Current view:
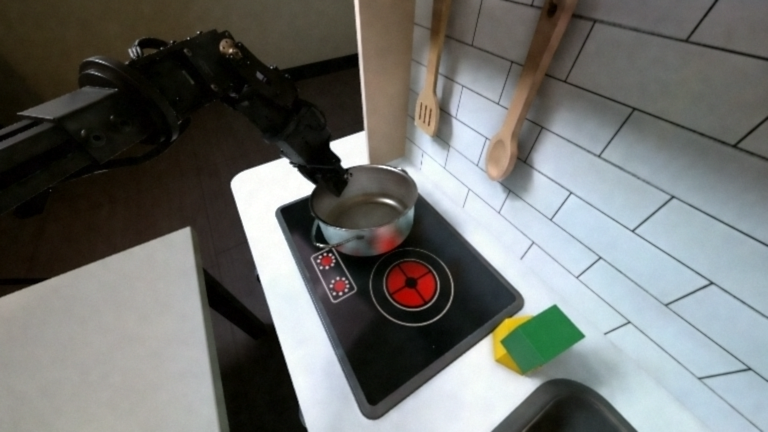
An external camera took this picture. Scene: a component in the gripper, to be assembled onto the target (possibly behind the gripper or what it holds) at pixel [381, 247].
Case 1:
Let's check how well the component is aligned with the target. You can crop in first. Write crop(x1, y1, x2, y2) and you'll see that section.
crop(200, 2, 630, 432)
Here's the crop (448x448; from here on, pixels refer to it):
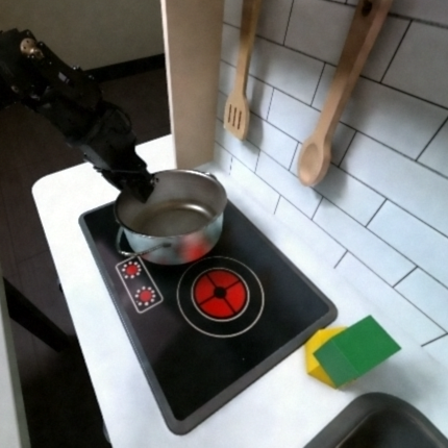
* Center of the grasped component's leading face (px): (175, 233)
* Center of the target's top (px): (189, 255)
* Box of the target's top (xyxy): [81, 170, 332, 424]
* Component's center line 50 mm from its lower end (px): (170, 199)
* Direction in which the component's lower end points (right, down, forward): [0.08, 0.74, 0.66]
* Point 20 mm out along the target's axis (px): (189, 245)
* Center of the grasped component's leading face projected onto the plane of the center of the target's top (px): (176, 238)
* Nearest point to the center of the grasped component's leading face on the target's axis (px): (189, 250)
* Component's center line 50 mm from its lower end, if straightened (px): (172, 203)
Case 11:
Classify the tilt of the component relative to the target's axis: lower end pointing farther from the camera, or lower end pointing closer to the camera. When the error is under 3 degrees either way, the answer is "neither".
Closer
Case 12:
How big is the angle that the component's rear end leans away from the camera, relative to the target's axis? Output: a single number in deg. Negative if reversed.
+8
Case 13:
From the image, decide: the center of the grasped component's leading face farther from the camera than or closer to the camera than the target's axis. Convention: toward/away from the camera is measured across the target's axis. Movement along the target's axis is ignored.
Farther
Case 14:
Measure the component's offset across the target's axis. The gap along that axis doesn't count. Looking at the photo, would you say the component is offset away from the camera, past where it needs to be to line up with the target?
Yes
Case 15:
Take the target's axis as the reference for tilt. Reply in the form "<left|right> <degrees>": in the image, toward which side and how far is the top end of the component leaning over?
left 3
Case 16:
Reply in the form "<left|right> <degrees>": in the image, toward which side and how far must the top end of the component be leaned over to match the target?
right 3
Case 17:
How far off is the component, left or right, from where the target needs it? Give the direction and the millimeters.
14.2 mm left
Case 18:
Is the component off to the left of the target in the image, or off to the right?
It's off to the left.
